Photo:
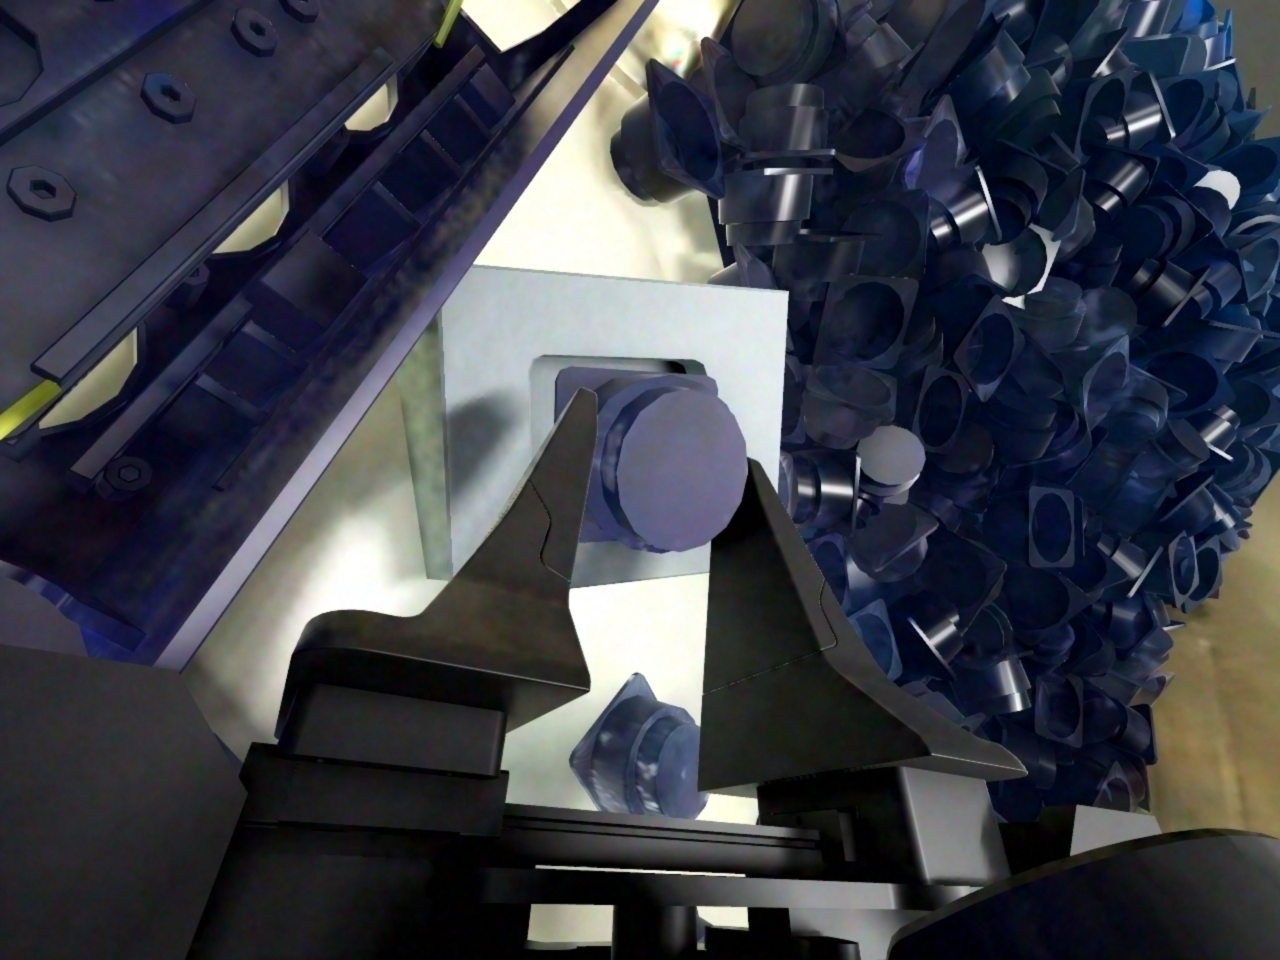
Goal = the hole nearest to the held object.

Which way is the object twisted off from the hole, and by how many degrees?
Clockwise, 2°
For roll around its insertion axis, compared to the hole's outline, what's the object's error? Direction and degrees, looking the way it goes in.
Clockwise 2°
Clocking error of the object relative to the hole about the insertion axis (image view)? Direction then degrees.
CW 2 deg
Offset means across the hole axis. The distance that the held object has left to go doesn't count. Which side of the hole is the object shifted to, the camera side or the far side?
The far side, 2 mm.
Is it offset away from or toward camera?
Away
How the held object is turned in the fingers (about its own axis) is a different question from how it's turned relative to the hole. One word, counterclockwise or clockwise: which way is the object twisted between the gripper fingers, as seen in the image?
counterclockwise
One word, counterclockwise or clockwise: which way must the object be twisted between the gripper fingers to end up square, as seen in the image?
clockwise
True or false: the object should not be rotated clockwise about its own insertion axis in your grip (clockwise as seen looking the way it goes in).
False
